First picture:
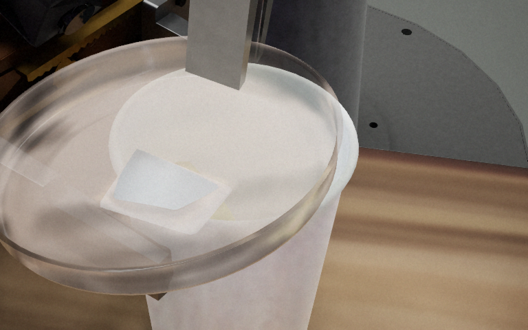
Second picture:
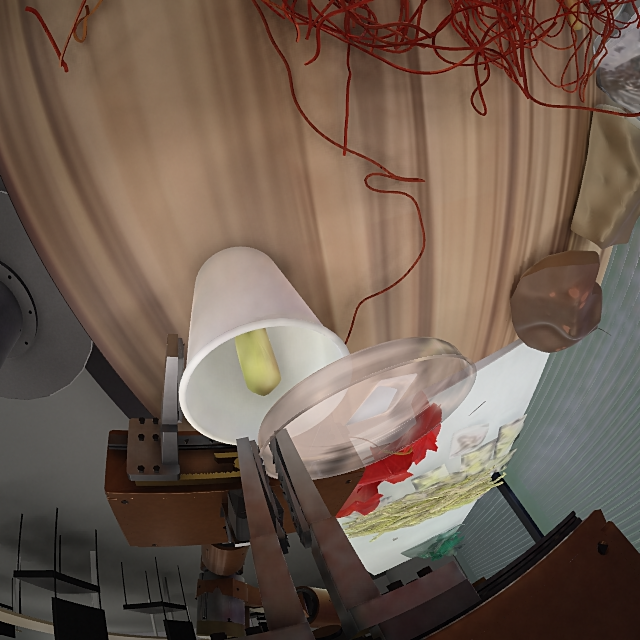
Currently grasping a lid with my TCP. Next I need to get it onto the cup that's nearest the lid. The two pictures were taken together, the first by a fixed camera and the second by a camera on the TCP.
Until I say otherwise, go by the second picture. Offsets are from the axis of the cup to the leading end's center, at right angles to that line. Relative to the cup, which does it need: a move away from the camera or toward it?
toward
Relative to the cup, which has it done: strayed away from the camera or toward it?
away
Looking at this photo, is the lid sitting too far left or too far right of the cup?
It's sitting too far right.
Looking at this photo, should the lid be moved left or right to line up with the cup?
It should be moved left.
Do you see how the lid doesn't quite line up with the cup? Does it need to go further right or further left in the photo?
It needs to go further left.
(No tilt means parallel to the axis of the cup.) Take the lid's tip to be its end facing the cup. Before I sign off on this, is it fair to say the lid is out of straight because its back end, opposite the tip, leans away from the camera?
Yes
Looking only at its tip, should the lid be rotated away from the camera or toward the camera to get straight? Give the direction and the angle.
Away from the camera, 9°
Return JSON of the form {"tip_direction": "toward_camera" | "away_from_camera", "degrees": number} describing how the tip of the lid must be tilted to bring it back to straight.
{"tip_direction": "away_from_camera", "degrees": 9}
